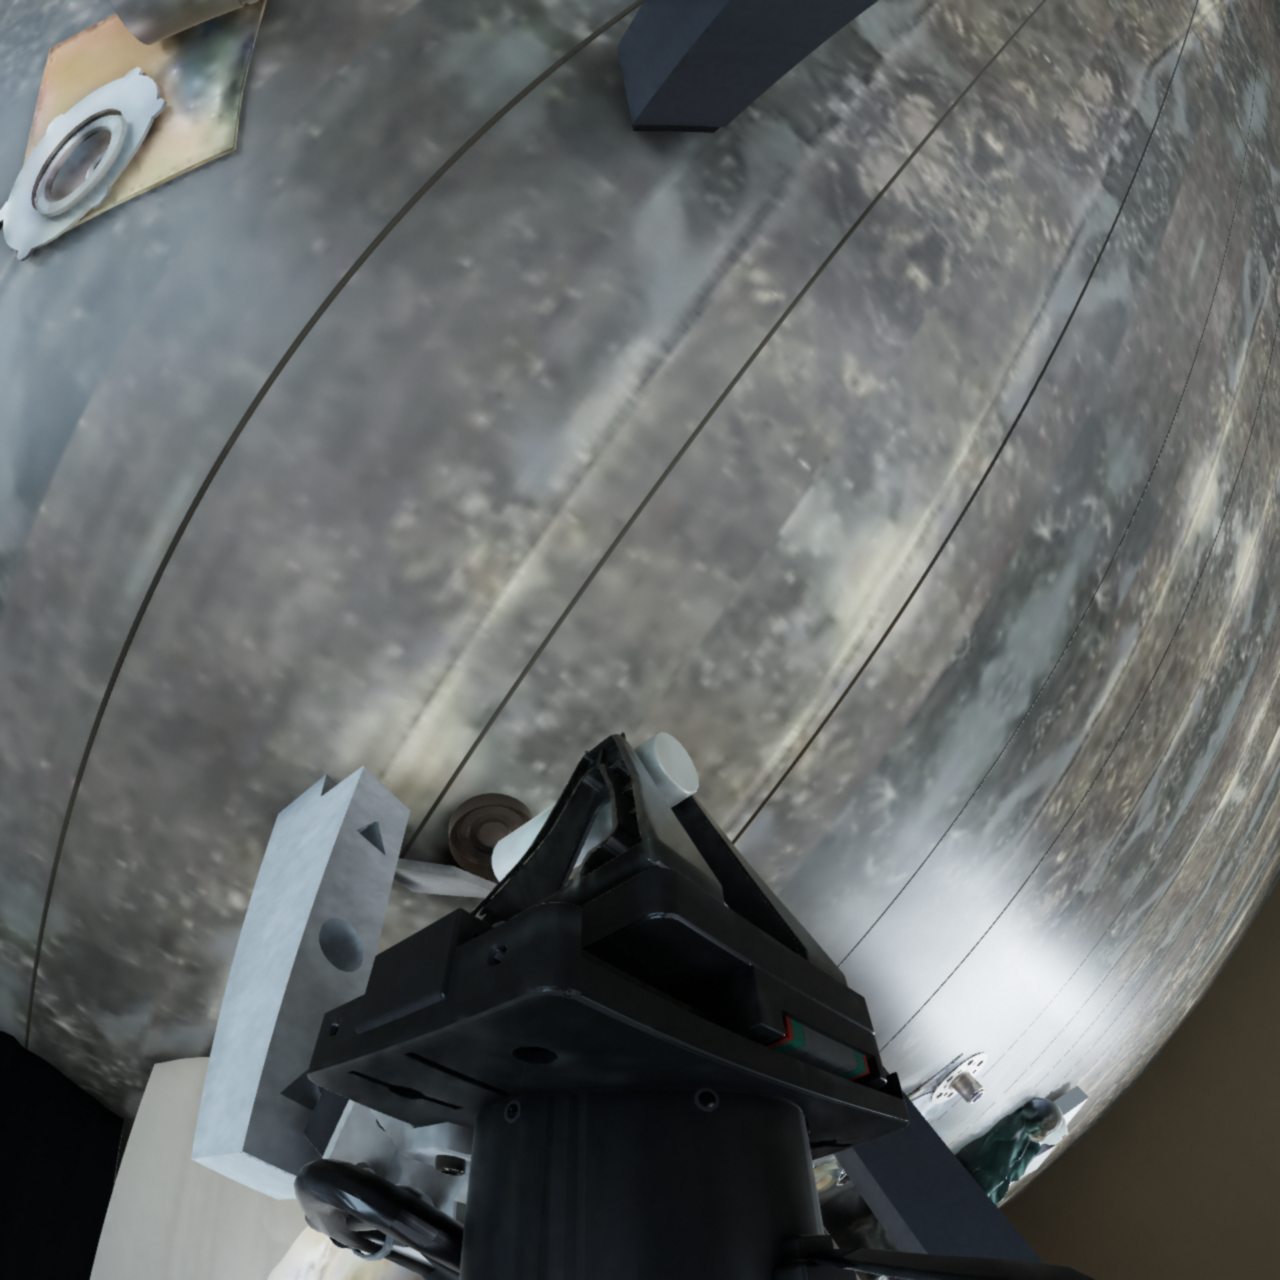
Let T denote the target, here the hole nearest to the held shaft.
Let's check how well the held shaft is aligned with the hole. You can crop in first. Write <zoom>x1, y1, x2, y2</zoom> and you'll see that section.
<zoom>200, 600, 720, 1120</zoom>
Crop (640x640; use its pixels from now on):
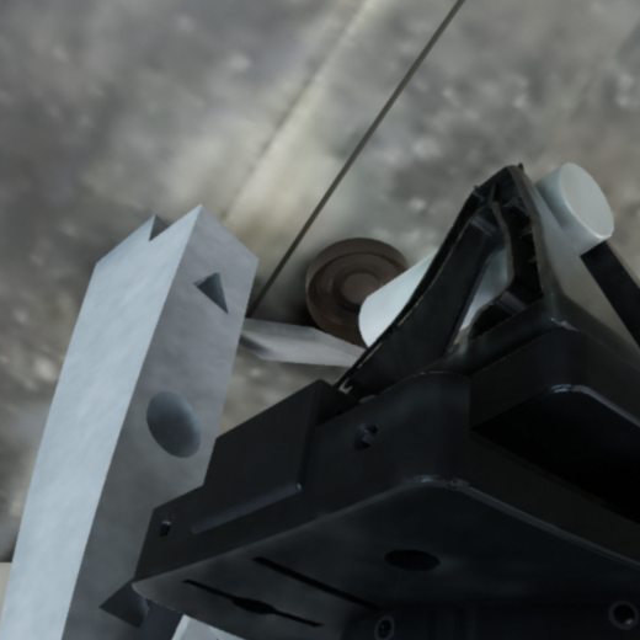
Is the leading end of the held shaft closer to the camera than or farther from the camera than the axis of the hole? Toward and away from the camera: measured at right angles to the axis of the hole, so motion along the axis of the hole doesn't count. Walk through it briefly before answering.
Leading end at (386, 328), hole at (174, 423)
Gap along the axis ≈ 78.9 mm
Pushed straight in, it lands at (189, 435)
Its miss has a component of 7.3 px farther from the camera
Scale that way ≈ 2.21 px/mm
Offset = 7.3 / 2.21 = 3.3 mm
Answer: farther
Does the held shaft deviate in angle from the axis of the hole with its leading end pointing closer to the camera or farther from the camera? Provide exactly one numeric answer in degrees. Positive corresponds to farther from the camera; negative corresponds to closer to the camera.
12
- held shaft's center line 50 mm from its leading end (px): (535, 239)
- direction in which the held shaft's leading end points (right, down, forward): [-0.75, 0.57, 0.33]
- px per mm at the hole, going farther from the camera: 2.2
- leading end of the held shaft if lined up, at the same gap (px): (371, 314)
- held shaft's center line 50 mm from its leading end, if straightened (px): (550, 231)
